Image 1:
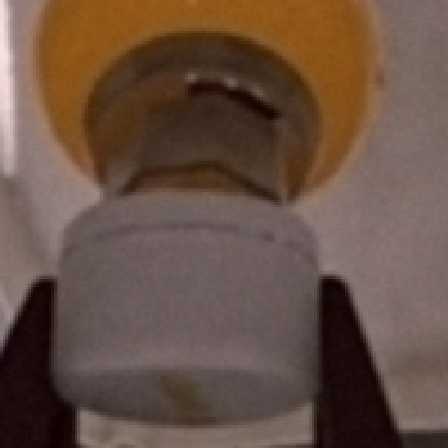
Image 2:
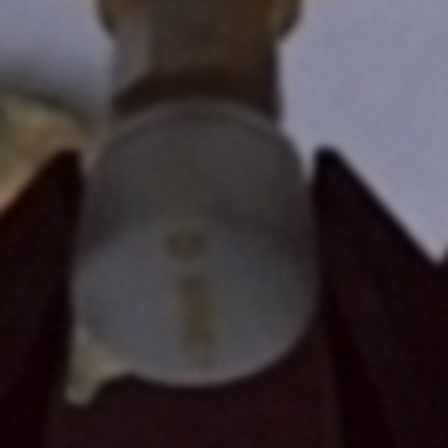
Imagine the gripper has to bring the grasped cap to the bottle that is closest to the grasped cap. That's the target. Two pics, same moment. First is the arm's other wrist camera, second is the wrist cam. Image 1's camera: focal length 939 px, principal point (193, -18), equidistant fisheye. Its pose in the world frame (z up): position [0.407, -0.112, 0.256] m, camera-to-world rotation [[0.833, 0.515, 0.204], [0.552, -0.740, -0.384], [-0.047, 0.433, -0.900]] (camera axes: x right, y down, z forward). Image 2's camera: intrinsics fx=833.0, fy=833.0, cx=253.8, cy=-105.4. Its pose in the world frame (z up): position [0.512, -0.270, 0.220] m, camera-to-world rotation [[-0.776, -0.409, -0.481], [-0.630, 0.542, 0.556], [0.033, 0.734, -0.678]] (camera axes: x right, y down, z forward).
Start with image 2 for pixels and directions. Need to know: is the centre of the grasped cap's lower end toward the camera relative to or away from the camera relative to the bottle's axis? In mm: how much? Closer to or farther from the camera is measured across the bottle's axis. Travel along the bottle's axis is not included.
Away, 5.7 mm

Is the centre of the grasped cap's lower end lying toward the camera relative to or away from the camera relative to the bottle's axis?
Away

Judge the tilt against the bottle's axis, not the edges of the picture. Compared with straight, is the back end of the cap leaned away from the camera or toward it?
Toward the camera

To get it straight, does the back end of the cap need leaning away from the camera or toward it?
Away from the camera

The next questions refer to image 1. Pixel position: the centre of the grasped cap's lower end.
(189, 248)

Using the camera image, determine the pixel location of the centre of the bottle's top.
(194, 236)

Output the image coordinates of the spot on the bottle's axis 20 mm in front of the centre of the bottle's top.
(187, 347)

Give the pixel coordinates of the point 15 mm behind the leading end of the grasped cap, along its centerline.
(186, 365)

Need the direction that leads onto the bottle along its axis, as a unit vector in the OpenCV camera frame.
[0.05, -0.43, 0.90]

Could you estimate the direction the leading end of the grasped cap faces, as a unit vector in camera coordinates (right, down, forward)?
[0.02, -0.75, 0.66]

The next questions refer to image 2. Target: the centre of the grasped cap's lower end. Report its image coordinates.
(197, 187)

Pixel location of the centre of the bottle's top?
(198, 110)

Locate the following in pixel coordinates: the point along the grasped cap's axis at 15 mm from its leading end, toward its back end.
(196, 275)

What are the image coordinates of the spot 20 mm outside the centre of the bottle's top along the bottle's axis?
(196, 255)

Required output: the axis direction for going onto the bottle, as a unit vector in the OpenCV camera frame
[-0.03, -0.73, 0.68]

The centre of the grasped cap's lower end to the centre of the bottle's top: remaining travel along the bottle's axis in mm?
8.8 mm

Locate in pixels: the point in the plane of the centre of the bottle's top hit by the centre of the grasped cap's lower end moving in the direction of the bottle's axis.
(198, 129)

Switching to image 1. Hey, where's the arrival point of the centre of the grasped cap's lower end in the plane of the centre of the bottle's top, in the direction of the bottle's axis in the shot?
(193, 203)
